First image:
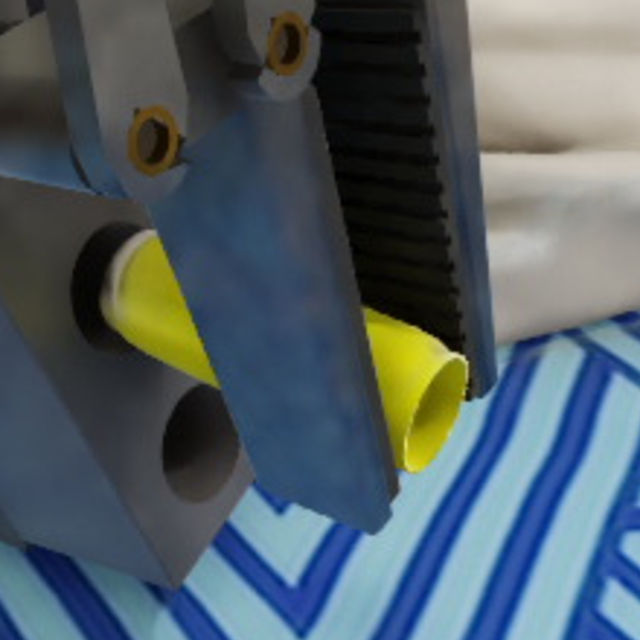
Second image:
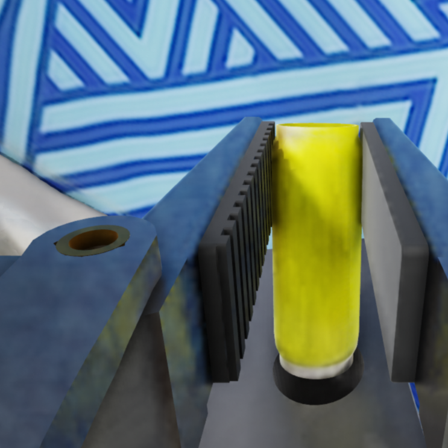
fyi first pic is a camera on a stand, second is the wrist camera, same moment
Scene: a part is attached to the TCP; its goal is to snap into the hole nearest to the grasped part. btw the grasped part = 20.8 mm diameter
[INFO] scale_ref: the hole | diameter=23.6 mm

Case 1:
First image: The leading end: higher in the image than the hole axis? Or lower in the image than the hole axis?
higher

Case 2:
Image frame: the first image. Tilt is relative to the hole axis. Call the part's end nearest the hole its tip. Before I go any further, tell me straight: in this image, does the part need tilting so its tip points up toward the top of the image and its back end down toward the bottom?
No

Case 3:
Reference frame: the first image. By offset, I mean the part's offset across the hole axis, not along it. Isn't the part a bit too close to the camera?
Yes

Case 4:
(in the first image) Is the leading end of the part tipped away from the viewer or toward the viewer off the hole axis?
toward

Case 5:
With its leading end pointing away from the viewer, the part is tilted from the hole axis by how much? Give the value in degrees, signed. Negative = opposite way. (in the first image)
-6
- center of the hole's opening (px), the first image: (121, 288)
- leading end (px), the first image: (137, 280)
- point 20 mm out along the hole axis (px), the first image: (208, 295)
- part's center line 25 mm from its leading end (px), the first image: (254, 333)
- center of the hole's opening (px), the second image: (318, 365)
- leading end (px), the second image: (316, 357)
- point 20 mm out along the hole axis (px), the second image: (311, 306)
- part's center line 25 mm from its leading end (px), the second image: (316, 263)
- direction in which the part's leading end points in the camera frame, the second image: [-0.01, 0.97, 0.23]
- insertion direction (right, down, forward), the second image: [0.08, 0.86, 0.50]
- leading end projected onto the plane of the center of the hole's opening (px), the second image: (318, 371)
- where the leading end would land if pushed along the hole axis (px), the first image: (117, 279)

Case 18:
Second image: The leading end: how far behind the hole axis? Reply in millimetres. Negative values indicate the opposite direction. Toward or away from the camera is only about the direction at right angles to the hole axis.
-2.0

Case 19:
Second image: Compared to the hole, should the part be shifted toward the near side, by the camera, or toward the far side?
Toward the far side, 2.0 mm.
